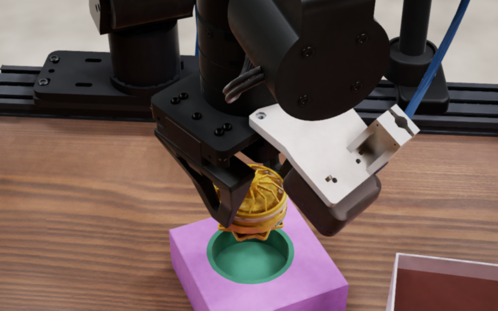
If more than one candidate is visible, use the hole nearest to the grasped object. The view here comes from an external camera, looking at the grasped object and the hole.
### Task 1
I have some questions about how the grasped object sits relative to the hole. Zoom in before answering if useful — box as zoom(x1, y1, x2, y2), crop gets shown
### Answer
zoom(180, 150, 340, 310)
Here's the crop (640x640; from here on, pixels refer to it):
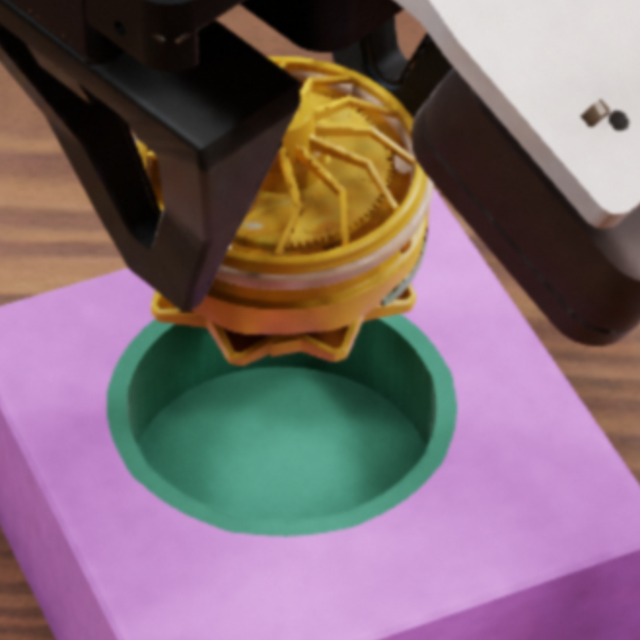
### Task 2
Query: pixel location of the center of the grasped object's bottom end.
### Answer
(279, 258)
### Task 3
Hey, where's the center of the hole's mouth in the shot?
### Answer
(282, 403)
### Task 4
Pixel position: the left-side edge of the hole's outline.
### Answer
(126, 401)
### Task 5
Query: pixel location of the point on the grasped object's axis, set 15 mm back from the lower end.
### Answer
(280, 198)
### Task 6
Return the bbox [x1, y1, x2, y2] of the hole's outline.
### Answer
[127, 293, 436, 520]
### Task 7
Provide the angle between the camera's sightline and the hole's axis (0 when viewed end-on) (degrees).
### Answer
43
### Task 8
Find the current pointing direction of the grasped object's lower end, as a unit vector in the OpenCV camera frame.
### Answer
[-0.01, 0.72, 0.69]
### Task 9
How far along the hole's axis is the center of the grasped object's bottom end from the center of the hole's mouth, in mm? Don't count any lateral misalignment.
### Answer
36.1 mm
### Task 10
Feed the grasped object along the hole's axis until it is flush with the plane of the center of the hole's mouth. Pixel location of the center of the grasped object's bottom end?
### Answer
(278, 404)
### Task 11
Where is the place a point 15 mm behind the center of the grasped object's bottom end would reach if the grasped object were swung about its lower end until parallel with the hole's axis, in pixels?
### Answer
(280, 194)
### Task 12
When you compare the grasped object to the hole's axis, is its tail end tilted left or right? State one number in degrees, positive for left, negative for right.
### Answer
0
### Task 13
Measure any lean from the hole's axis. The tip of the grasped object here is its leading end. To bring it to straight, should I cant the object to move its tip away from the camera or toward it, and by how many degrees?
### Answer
Tip toward the camera, 3°
